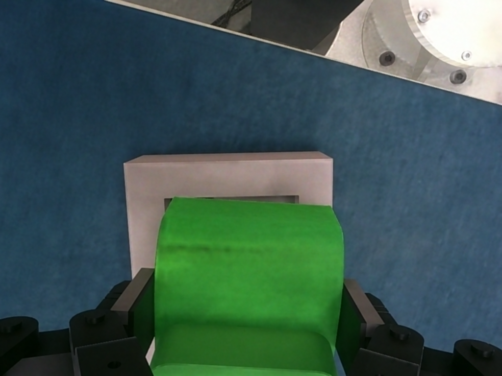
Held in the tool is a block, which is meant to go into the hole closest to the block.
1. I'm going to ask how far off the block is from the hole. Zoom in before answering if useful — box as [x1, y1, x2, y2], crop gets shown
[120, 76, 420, 376]
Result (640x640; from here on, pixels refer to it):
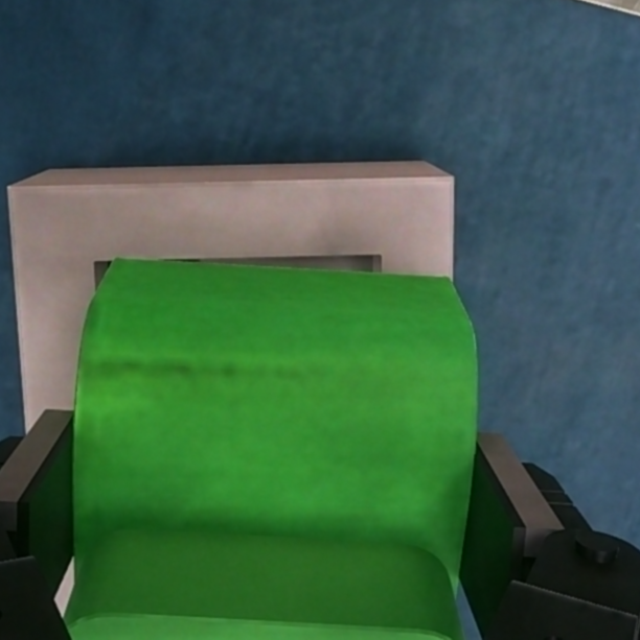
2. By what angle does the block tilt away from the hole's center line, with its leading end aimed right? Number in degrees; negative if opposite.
0.9
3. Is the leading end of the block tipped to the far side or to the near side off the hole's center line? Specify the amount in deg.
near side, 8.4°
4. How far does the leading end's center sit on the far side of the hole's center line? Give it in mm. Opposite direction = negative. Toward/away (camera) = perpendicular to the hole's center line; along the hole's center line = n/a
-7.5
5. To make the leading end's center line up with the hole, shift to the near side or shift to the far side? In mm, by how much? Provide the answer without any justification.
far side, 7.5 mm
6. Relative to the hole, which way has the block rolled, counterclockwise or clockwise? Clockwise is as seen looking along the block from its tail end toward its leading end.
clockwise
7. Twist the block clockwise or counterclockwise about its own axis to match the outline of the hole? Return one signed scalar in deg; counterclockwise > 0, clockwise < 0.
4.5
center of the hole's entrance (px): (241, 394)
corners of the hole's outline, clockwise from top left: (93, 260), (381, 254), (381, 520), (109, 527)
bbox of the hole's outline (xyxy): [93, 254, 381, 527]
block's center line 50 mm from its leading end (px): (267, 590)
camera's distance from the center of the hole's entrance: 21.1 cm
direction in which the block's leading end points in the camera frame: [0.01, -0.32, 0.95]
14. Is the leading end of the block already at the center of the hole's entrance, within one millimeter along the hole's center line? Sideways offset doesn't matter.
no
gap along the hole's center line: 31.3 mm
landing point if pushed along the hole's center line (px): (272, 364)
